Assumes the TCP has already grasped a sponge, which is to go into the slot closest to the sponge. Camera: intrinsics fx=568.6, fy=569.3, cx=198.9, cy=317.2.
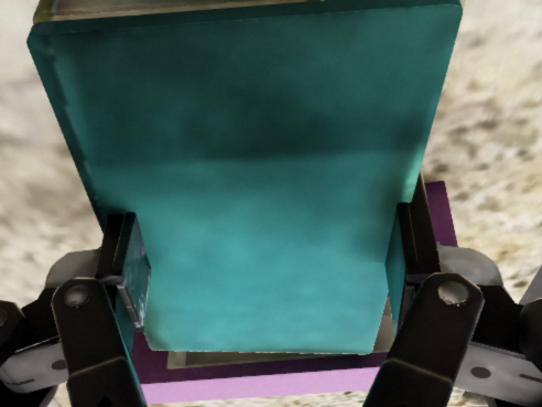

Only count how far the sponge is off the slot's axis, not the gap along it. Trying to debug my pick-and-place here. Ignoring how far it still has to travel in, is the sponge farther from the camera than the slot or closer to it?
Closer

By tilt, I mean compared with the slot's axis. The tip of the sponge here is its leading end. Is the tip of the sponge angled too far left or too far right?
Too far left

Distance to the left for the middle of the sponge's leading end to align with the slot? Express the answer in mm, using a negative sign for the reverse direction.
-5.9

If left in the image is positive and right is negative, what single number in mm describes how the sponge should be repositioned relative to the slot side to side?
-5.9 mm
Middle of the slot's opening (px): [279, 334]
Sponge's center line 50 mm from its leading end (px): [253, 237]
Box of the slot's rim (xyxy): [175, 298, 397, 367]
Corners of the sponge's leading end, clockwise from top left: [157, 311], [370, 312], [374, 355], [151, 351]
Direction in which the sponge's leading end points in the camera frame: [0.12, 0.53, 0.84]
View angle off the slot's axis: 31.1°
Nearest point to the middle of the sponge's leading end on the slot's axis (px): [274, 320]
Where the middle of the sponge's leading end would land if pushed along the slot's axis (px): [266, 345]
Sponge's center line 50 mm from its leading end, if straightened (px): [219, 242]
